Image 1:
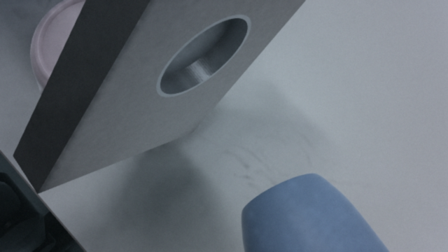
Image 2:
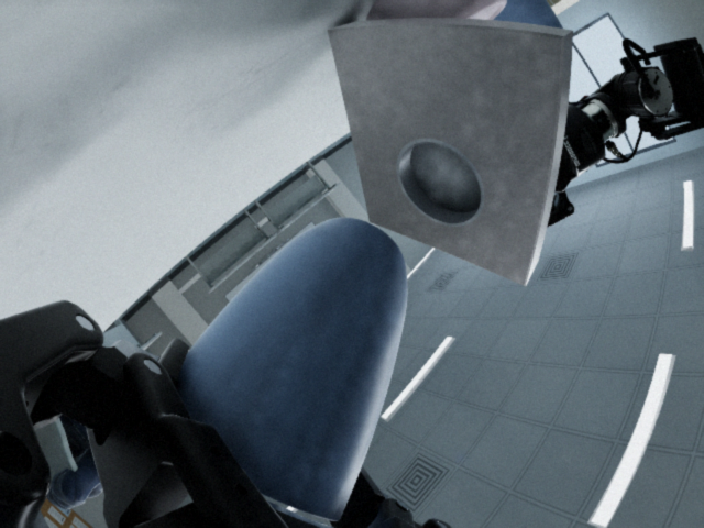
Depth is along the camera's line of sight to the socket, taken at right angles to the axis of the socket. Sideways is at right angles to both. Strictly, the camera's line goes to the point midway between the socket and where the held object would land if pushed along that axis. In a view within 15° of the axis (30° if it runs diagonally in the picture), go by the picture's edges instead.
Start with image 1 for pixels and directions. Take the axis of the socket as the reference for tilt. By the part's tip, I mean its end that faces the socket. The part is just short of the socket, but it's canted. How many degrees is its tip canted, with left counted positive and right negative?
-11°
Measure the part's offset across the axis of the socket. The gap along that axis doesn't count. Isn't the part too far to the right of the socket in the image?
No
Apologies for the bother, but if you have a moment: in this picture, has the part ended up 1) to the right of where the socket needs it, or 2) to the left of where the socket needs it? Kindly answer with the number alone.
2
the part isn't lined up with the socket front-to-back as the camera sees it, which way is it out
back, away from the camera
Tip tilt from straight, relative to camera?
14° away from the camera.
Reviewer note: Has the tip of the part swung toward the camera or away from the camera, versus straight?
The tip has swung 14° away from the camera.
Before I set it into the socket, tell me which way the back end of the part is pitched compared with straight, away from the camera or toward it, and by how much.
Toward the camera by 14°
